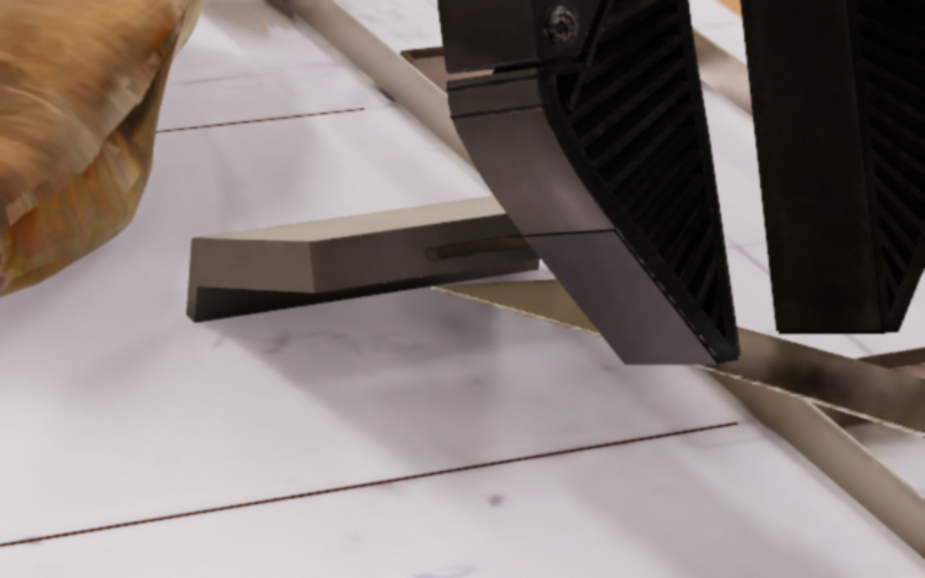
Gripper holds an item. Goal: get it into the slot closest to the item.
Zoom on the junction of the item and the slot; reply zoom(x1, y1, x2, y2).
zoom(240, 48, 770, 578)
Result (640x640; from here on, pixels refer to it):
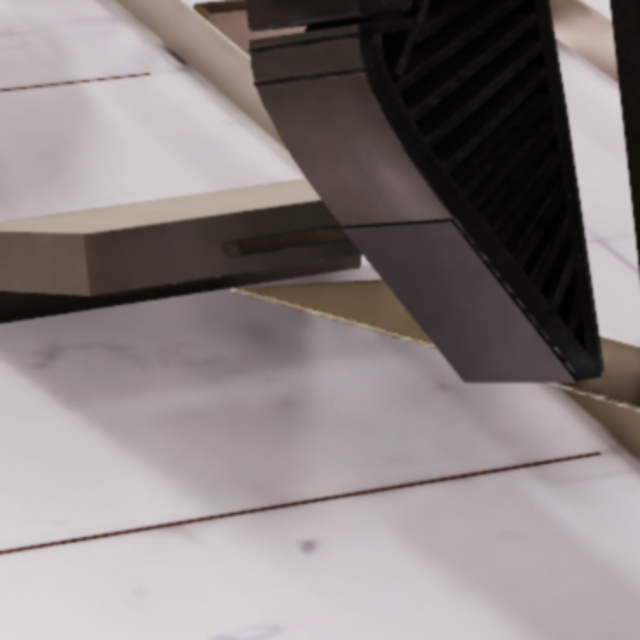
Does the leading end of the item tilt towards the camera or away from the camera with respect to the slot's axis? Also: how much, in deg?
towards, 3°
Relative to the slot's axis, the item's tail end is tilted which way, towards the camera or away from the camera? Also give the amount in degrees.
away, 3°
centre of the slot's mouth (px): (320, 236)
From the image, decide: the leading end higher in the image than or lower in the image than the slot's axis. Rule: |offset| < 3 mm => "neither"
lower
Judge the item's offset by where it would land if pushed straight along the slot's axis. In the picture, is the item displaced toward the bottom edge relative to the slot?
Yes
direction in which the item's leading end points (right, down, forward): [-0.52, -0.15, 0.84]
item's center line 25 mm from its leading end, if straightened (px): (408, 290)
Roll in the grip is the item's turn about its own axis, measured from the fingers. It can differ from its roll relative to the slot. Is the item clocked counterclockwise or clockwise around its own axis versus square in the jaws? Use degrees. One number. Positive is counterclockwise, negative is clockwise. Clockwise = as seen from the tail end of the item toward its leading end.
-5
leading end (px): (308, 286)
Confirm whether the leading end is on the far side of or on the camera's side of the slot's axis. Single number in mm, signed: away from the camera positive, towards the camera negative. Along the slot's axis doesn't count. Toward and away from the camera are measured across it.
-4
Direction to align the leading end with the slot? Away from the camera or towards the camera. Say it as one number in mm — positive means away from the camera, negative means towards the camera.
+4
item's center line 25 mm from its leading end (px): (413, 316)
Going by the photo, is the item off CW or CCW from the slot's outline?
It's off 5° CW.
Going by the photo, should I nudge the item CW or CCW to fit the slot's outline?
Nudge it 5° CCW.
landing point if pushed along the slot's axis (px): (292, 285)
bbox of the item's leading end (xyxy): [230, 279, 386, 292]
